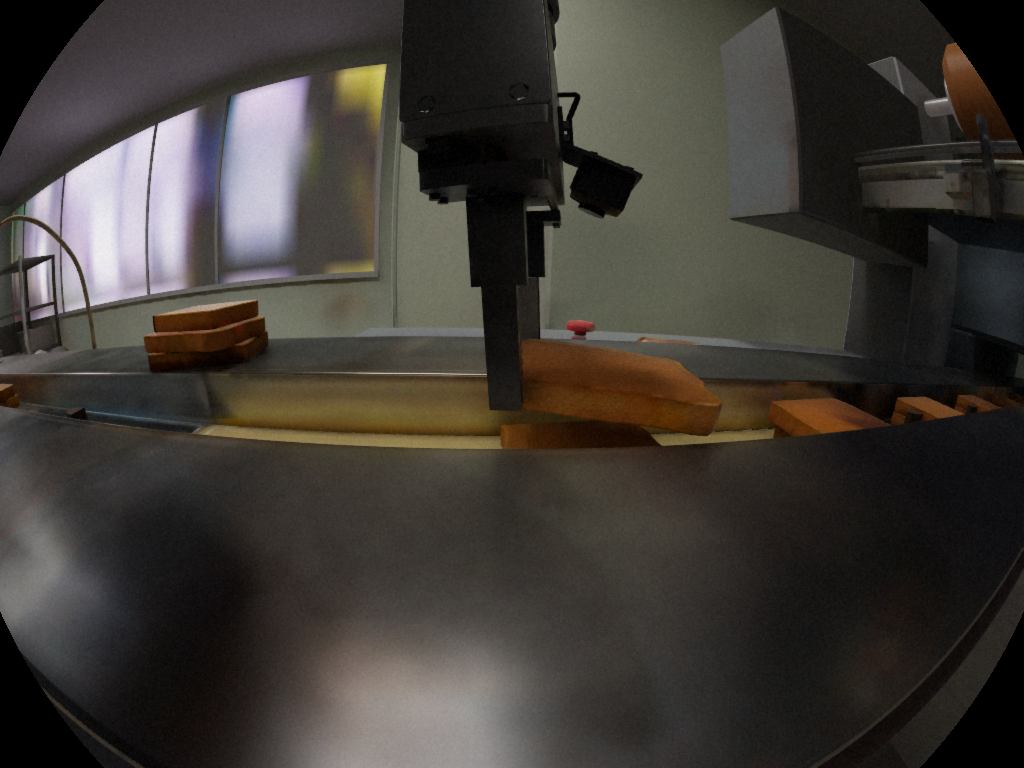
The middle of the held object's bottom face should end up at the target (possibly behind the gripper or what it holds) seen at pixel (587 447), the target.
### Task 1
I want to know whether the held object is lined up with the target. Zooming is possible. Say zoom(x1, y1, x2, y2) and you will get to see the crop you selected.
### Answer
zoom(400, 200, 810, 610)
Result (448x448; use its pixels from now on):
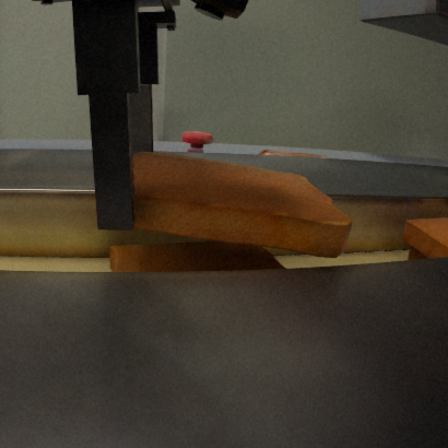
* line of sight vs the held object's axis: 72 deg
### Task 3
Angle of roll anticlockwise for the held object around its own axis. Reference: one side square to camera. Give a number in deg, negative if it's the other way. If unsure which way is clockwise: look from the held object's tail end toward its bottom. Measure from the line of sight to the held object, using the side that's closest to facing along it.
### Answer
4
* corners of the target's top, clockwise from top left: (106, 242), (258, 238), (321, 300), (122, 316)
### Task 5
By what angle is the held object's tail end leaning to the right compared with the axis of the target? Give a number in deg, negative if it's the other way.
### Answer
4
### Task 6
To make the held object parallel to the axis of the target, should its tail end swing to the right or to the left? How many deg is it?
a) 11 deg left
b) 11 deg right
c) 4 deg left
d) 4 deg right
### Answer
c
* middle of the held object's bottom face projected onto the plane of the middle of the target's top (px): (215, 269)
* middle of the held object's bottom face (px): (222, 210)
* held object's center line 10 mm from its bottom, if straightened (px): (225, 187)
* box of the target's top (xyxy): [106, 238, 321, 316]
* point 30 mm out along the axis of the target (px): (212, 206)
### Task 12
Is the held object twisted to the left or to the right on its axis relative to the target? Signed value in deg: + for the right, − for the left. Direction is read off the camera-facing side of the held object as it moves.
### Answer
-18
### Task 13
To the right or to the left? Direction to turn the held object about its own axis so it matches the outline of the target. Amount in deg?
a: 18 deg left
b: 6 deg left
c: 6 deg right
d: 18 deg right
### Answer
d
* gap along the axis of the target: 28.3 mm
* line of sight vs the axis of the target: 64 deg
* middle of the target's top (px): (205, 269)
